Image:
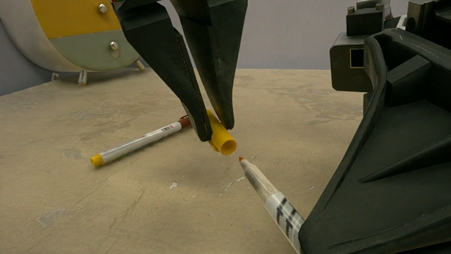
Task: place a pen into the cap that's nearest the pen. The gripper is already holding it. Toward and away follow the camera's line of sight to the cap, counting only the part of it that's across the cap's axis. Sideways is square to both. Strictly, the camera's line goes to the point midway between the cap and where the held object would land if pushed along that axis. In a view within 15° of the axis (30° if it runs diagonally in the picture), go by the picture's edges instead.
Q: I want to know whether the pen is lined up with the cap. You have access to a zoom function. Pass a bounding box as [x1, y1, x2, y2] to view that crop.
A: [200, 130, 300, 230]
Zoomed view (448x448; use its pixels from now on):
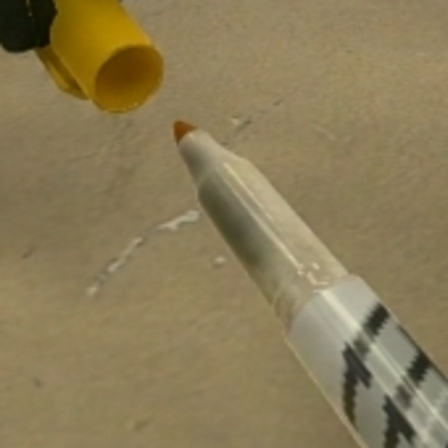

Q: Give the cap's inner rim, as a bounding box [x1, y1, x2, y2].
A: [94, 47, 160, 109]

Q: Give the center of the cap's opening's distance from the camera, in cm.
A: 14.3 cm

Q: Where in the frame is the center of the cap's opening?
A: (127, 78)

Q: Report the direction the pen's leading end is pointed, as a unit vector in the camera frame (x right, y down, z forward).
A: [-0.40, -0.46, 0.79]

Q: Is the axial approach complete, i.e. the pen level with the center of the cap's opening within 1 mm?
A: no

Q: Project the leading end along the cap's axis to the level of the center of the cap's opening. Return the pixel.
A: (145, 83)

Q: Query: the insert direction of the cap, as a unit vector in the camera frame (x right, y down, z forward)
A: [-0.40, -0.47, 0.79]

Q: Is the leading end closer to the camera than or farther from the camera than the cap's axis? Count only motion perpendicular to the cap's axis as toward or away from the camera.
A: farther

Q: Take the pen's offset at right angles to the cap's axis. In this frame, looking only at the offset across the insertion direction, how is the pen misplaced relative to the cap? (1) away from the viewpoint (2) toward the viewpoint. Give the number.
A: 1

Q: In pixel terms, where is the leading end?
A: (176, 123)

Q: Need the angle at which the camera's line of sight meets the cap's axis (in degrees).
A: 42

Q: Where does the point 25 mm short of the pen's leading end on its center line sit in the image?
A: (281, 255)

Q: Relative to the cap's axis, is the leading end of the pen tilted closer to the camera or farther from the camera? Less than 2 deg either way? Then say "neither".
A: neither

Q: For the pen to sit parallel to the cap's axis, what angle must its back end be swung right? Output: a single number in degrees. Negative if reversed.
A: 0

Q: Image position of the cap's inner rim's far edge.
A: (143, 99)

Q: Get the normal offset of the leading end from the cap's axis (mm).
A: 3.0
